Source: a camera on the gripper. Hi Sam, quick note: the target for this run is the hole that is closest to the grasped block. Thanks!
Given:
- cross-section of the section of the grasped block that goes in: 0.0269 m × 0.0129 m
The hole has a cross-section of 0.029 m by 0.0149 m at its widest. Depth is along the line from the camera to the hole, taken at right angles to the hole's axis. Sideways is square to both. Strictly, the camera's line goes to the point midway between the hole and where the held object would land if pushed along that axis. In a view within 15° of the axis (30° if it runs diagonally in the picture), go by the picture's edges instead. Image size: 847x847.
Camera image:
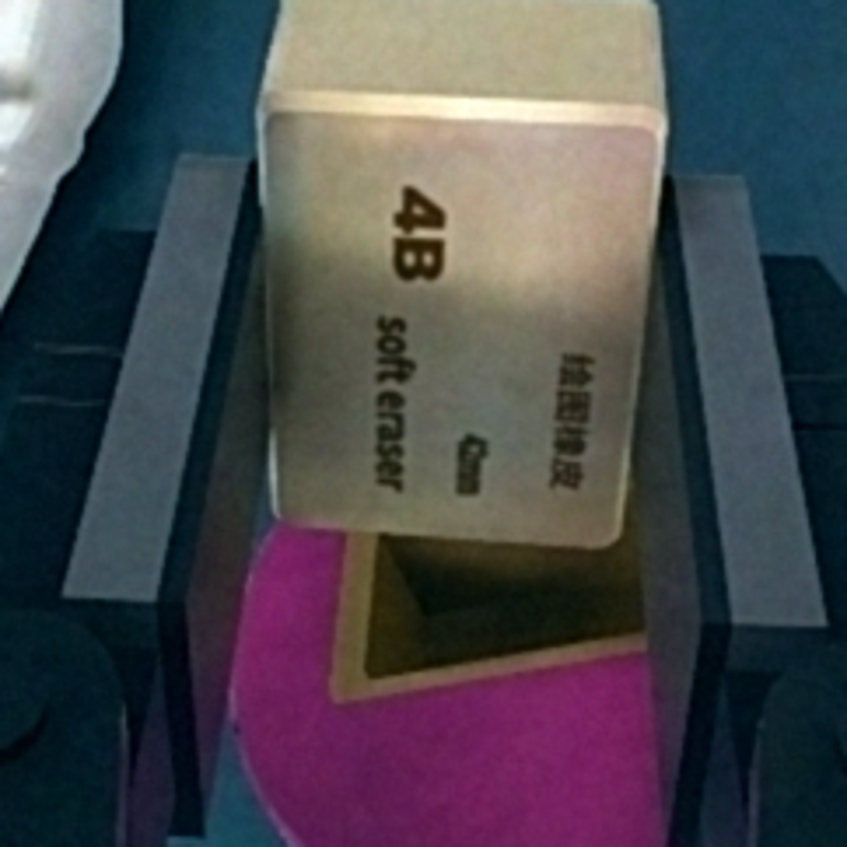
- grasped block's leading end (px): (450, 477)
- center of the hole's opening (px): (525, 574)
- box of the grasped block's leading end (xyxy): [274, 404, 619, 557]
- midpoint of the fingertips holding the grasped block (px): (455, 325)
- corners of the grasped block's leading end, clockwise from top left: (296, 404), (615, 421), (619, 557), (274, 538)
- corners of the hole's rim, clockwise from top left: (377, 531), (680, 471), (692, 623), (362, 681)
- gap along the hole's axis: 18.9 mm
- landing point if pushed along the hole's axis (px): (525, 622)
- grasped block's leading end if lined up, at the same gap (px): (452, 430)
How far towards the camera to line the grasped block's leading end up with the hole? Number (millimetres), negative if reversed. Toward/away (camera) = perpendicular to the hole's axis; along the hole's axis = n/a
-4.2
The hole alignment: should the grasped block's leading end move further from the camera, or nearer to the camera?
further
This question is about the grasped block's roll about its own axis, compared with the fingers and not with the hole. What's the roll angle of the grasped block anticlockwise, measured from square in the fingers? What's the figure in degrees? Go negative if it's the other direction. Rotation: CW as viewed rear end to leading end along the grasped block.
-1
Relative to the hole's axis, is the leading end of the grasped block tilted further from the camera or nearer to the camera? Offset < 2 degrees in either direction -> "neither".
further
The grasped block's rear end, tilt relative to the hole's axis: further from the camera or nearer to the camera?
nearer
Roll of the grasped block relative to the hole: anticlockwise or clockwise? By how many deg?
0 degrees
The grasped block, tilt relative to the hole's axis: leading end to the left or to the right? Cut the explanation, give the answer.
left
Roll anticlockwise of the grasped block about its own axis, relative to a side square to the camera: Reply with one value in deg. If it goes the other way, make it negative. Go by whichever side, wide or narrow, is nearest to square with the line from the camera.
-2
